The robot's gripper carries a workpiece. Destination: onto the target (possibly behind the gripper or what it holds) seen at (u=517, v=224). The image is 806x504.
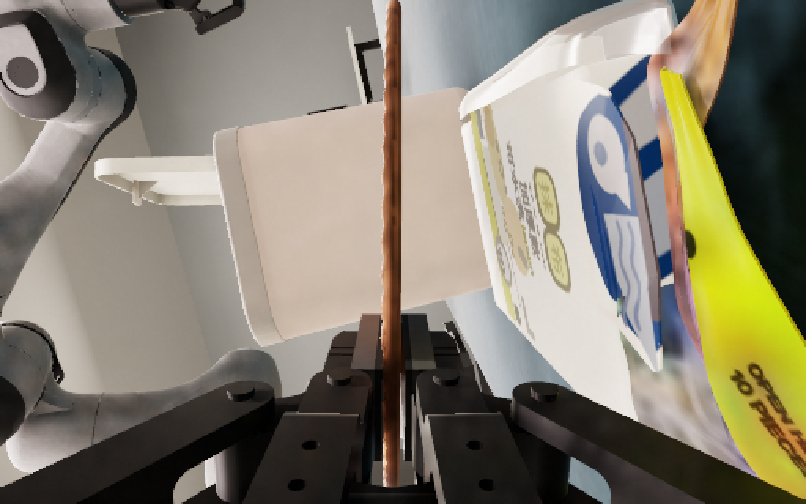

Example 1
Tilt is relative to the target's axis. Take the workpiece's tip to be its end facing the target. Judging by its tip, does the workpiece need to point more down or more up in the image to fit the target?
up
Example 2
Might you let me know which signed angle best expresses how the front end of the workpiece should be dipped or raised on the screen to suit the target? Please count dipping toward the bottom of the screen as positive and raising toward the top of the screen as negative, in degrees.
-13°
